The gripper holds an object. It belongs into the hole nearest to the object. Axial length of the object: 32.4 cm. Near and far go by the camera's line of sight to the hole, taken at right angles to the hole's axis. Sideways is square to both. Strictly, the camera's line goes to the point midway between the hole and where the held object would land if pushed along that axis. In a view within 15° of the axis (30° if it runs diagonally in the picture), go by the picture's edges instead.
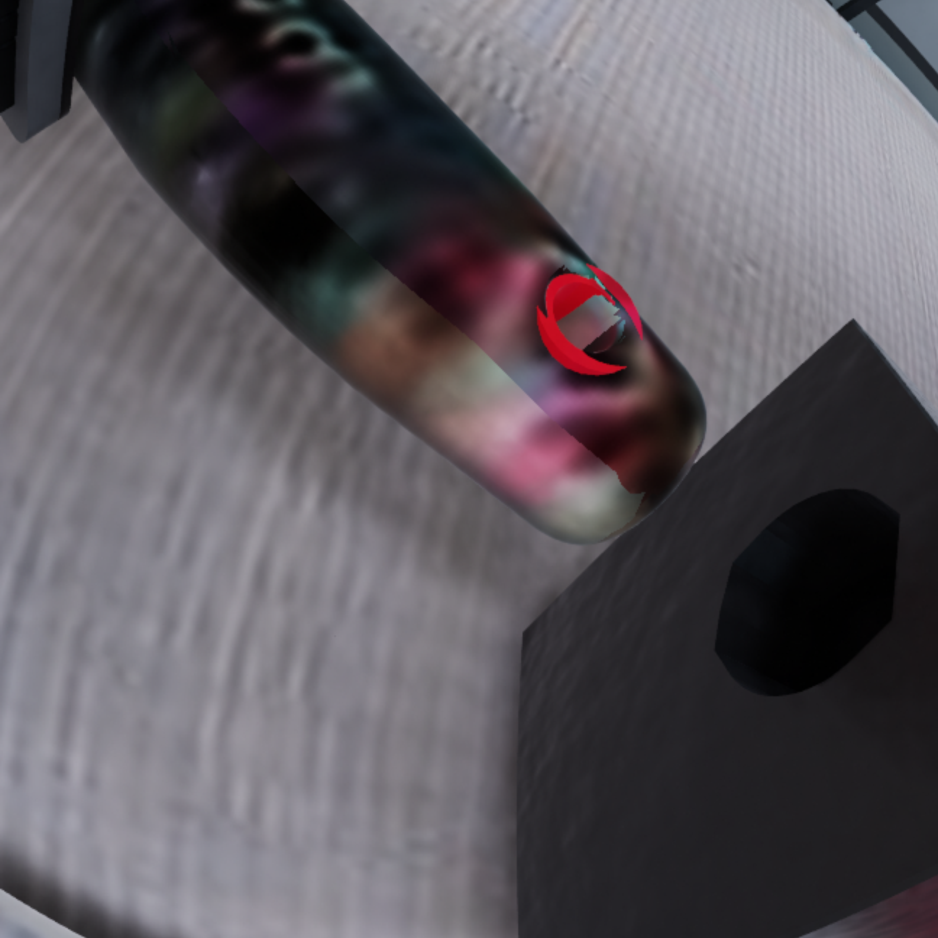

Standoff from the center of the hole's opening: 18.6 mm
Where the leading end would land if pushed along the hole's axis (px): (760, 552)
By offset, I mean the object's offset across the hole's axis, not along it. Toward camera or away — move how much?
11.3 mm toward the camera.
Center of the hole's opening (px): (801, 587)
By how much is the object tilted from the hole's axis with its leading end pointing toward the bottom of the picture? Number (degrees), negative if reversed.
+7
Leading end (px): (659, 485)
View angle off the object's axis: 72 degrees
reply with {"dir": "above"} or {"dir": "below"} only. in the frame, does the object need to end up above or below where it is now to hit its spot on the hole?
{"dir": "below"}
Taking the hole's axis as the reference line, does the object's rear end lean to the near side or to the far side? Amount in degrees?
8 degrees to the far side
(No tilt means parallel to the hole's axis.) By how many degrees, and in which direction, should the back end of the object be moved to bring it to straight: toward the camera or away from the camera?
8°, toward the camera
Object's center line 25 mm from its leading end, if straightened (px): (492, 375)
